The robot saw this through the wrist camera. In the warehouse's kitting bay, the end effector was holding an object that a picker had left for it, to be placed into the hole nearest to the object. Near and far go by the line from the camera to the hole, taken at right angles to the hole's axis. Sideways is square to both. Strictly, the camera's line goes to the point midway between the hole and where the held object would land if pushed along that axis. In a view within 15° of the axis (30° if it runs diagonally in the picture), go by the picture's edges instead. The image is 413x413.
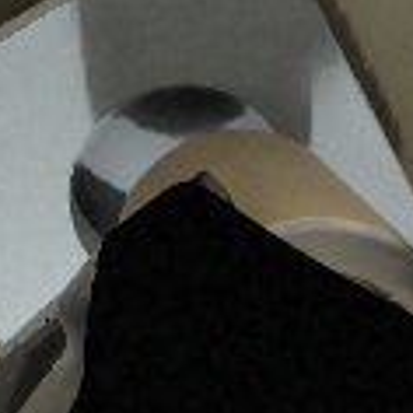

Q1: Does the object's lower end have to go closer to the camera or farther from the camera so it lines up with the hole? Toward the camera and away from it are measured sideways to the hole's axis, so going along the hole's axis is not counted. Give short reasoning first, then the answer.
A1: Leading end at x=236, y=246, hole at x=182, y=194
Gap along the axis ≈ 17.8 mm
Pushed straight in, it lands at x=215, y=209
Its miss has a component of 28.0 px farther from the camera
Scale that way ≈ 5.0 px/mm
Offset = 28.0 / 5.0 = 5.6 mm
So: closer
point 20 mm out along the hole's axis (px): x=200, y=235
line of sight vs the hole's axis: 21 deg
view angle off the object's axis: 26 deg
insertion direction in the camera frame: [-0.18, -0.21, 0.96]
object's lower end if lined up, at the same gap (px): x=198, y=230
